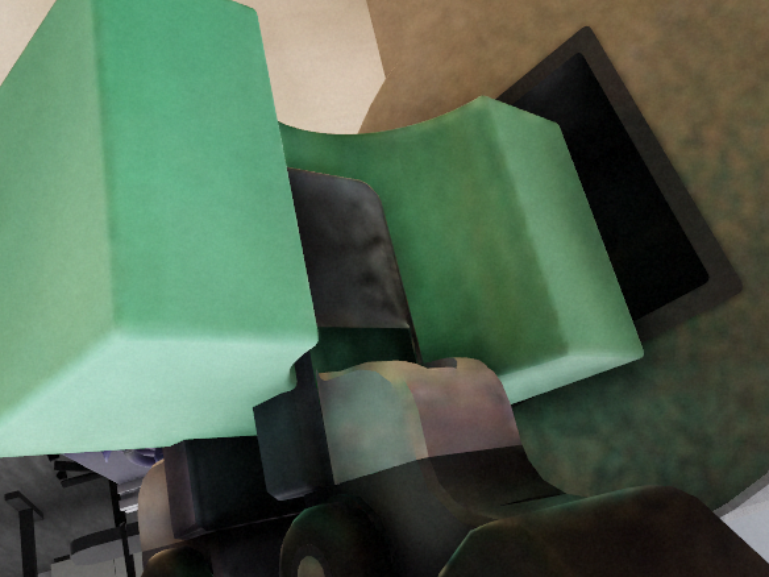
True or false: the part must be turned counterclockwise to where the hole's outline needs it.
True
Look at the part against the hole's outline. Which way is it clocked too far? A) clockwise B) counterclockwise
A
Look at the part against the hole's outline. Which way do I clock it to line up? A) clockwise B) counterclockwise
B
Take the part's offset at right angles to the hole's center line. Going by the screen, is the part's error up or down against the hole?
The error is down on the screen.
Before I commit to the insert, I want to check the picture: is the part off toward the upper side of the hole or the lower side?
It's off toward the lower side in the picture.
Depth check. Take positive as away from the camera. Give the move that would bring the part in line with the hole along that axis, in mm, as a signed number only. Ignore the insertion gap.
-2.1
